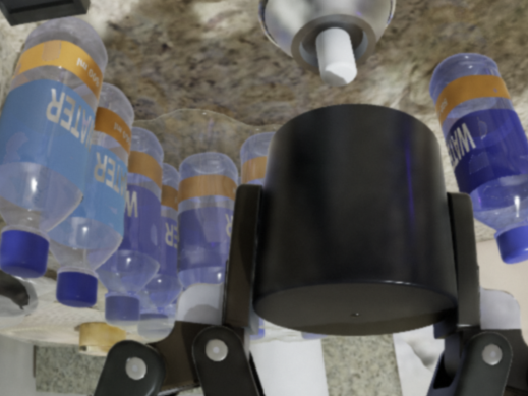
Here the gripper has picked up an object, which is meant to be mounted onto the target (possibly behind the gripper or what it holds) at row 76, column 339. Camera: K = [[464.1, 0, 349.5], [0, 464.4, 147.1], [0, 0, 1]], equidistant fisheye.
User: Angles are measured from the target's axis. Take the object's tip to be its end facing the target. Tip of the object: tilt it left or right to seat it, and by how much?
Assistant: Left by 8°
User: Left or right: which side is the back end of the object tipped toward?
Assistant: Left
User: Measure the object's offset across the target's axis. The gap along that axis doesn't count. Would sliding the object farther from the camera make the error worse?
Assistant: Yes
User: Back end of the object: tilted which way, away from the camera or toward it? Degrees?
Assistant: Toward the camera, 5°
